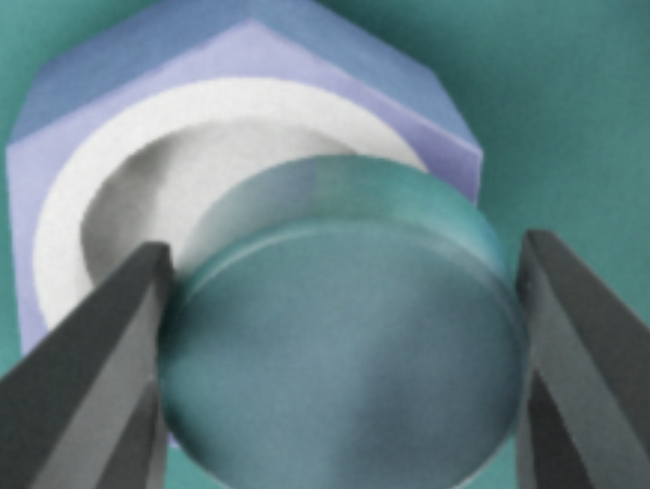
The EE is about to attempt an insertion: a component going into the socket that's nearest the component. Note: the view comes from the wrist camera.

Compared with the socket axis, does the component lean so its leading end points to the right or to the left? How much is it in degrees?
7° right

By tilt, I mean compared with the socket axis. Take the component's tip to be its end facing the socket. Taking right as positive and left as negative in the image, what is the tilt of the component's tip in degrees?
7°

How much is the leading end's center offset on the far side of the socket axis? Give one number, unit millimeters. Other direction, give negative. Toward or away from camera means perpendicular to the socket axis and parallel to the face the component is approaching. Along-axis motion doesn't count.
3

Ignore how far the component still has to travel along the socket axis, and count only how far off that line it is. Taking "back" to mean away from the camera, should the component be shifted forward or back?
forward
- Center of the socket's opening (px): [244, 275]
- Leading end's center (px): [342, 308]
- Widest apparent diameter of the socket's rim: 341 px
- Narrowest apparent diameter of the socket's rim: 292 px
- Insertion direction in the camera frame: [-0.12, -0.28, 0.95]
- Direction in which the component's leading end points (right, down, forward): [0.00, -0.28, 0.96]
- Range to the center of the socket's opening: 12.5 cm
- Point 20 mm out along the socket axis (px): [254, 376]
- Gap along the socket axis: 6 mm
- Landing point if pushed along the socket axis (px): [335, 283]
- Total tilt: 7°
